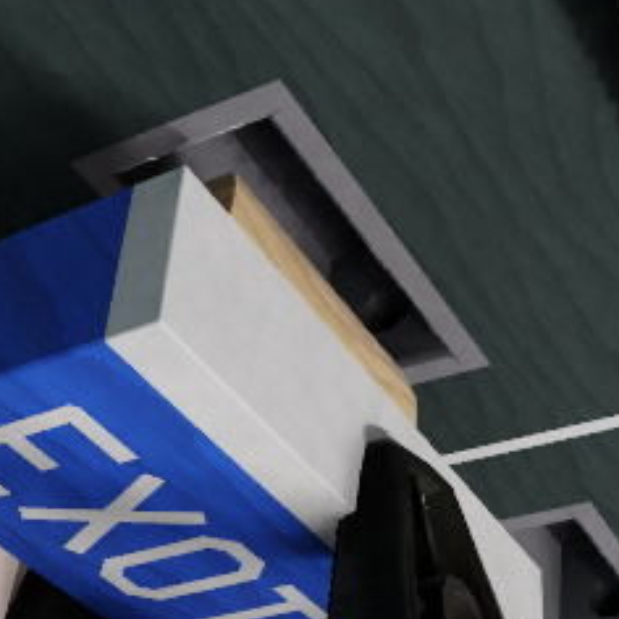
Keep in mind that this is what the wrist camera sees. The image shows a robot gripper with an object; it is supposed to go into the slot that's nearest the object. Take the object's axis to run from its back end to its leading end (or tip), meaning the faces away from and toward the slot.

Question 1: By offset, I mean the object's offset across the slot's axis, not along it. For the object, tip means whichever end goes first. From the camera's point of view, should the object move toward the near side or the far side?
Toward the far side.
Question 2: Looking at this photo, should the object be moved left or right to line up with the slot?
It should be moved right.
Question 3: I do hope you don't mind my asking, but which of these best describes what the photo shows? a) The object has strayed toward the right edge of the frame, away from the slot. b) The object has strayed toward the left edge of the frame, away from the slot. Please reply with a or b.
b
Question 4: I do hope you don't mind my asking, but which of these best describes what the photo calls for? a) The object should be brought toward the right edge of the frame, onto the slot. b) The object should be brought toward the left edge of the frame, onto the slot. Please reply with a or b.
a
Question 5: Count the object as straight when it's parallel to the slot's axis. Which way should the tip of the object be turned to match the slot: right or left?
Right
